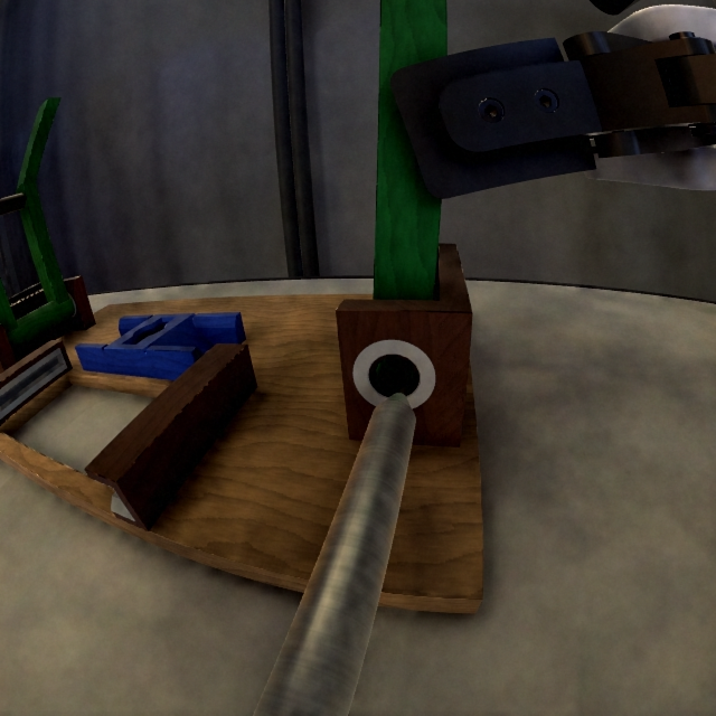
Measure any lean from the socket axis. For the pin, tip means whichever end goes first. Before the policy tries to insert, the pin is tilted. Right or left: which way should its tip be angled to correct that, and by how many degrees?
Left, 2 degrees
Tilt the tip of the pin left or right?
Left
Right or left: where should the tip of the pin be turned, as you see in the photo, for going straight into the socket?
left
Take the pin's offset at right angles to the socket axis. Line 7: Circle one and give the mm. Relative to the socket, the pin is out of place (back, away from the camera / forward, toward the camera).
Forward, toward the camera, 1.9 mm
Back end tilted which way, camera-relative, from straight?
Toward the camera.
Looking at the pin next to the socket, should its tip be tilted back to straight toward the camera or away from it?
Its tip should be tilted back toward the camera.
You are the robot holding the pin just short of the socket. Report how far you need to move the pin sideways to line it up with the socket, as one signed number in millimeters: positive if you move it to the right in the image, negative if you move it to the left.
-2.3 mm
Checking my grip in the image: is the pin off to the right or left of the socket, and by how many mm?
Right, 2.3 mm
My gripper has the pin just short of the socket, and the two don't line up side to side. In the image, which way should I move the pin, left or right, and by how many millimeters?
Left, 2.3 mm
